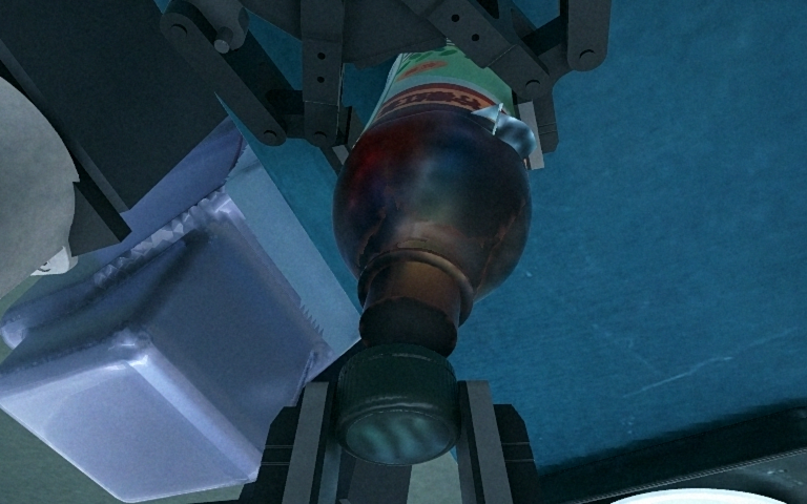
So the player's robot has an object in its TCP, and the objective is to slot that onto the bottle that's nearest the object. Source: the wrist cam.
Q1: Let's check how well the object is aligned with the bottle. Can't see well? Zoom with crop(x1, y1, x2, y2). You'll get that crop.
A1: crop(230, 244, 490, 504)
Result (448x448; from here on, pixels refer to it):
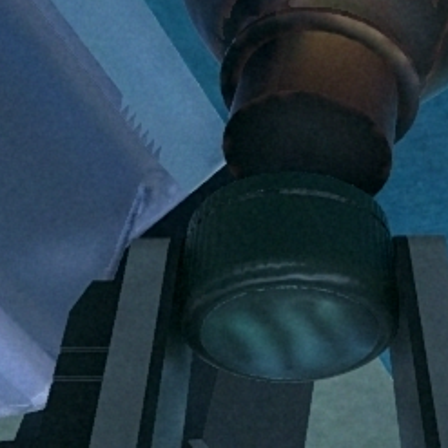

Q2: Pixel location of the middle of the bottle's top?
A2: (306, 155)

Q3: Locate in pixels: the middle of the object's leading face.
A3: (289, 233)

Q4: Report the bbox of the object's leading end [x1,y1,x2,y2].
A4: [188, 170, 389, 288]

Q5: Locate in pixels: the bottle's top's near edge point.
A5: (318, 92)

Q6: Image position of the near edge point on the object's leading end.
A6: (302, 170)

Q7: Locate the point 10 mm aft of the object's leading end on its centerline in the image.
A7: (289, 296)

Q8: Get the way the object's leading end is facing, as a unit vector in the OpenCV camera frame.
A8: [-0.01, -0.67, 0.74]

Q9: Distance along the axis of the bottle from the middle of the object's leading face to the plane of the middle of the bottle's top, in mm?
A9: 10.4 mm

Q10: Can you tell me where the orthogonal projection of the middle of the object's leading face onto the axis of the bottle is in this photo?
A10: (295, 208)

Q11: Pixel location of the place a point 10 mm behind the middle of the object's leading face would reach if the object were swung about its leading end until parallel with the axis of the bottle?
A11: (277, 291)

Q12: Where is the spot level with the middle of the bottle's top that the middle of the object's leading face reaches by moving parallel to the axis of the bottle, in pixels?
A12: (299, 180)

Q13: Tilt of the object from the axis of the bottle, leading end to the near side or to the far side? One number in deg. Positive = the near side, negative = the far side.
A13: 4.5

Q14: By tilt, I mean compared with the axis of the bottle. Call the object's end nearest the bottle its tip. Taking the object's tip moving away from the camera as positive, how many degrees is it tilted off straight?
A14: -4.5°

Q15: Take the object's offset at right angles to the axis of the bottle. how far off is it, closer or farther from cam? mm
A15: farther, 5.6 mm

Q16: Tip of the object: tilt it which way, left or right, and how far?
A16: 9.7° to the right

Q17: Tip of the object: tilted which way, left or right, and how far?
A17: 9.7° to the left

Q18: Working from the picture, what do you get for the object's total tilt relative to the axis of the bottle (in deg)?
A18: 10.7 degrees
